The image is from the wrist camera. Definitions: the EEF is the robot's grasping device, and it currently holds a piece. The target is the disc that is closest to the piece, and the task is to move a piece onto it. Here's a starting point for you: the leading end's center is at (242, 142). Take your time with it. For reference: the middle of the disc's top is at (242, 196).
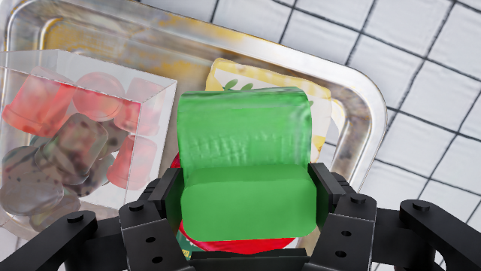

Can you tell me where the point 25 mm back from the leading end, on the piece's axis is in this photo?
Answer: (243, 156)

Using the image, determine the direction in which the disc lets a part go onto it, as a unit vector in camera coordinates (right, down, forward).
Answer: [0.00, -0.29, 0.96]

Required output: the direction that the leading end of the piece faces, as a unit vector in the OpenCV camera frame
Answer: [-0.01, -0.26, 0.97]

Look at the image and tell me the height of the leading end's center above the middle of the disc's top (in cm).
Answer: 0.27 cm

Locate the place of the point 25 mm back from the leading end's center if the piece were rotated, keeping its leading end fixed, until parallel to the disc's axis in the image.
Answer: (243, 157)

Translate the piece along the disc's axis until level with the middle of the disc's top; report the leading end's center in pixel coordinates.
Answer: (242, 140)

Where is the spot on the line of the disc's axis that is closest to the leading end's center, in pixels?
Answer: (242, 198)

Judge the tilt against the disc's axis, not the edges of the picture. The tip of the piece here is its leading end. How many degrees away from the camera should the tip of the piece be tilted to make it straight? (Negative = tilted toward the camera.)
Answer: -2.0°

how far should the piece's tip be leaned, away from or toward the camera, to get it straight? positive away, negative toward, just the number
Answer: -2.0°

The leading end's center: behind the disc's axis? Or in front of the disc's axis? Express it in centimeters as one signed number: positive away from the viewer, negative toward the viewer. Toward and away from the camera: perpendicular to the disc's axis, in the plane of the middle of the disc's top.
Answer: -3.73

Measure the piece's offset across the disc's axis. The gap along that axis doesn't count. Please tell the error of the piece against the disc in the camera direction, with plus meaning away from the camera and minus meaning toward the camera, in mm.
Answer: -37.3 mm

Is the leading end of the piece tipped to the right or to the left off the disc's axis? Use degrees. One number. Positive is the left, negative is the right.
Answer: 0.6
